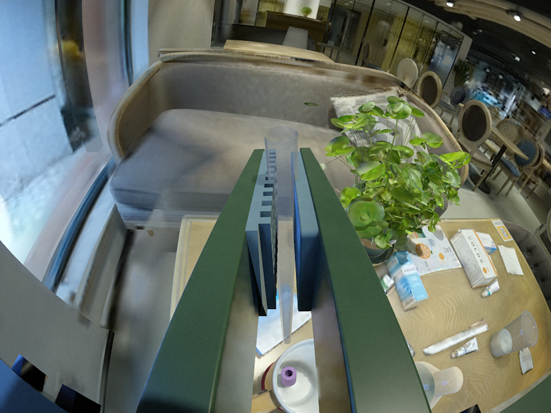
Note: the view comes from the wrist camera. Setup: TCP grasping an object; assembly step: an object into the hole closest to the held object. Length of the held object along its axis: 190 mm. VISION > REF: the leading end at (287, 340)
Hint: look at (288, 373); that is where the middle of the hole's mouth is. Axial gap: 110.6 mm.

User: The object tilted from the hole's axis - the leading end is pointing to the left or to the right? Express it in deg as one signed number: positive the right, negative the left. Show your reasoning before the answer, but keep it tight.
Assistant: Leading end at (287, 340)
50 mm back along its center line: (286, 325)
If it were straight, that would be at (285, 313)
The difference has a component of 0.5 px to the right
At about 1.44 px/mm, that's 0.5 / 1.44 = 0.3 mm
Its back end leans asin(0.3 / 50) = 0° that way
Final answer: 0

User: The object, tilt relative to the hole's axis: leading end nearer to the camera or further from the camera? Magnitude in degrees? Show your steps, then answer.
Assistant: If it were straight, the object would be seen about 23° from end-on
It's seen about 12° from end-on
Its back end leans 23 - 12 = 11° nearer to the camera, so its leading end points further from the camera
Final answer: Further, 11°
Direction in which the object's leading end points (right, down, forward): [0.05, 0.69, 0.72]
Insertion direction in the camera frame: [0.06, 0.82, 0.56]
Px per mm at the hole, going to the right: 0.8
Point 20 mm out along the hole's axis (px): (288, 368)
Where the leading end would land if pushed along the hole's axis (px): (288, 373)
